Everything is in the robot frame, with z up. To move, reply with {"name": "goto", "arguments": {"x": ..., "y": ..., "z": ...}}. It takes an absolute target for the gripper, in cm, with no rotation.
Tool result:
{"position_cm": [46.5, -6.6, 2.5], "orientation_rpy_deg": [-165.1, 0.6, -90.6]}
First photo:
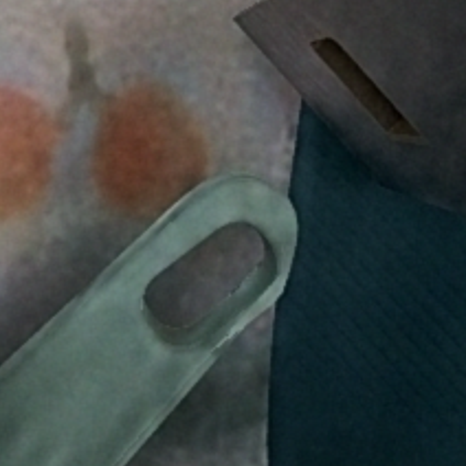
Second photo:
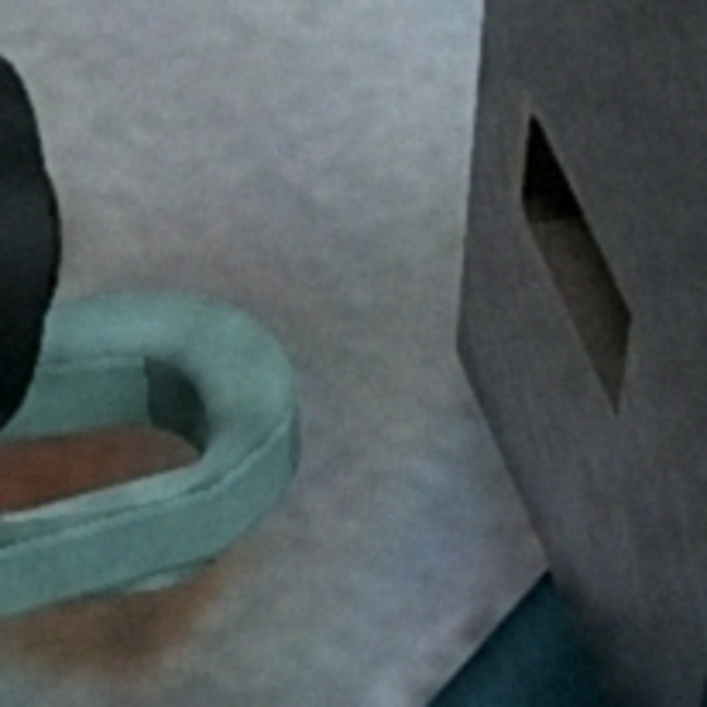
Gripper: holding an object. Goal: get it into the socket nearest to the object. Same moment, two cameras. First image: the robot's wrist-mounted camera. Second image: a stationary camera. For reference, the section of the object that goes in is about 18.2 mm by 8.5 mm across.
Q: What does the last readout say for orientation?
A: [-165.1, 0.6, -90.6]
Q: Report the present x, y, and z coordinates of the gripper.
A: [46.5, -6.6, 2.5]
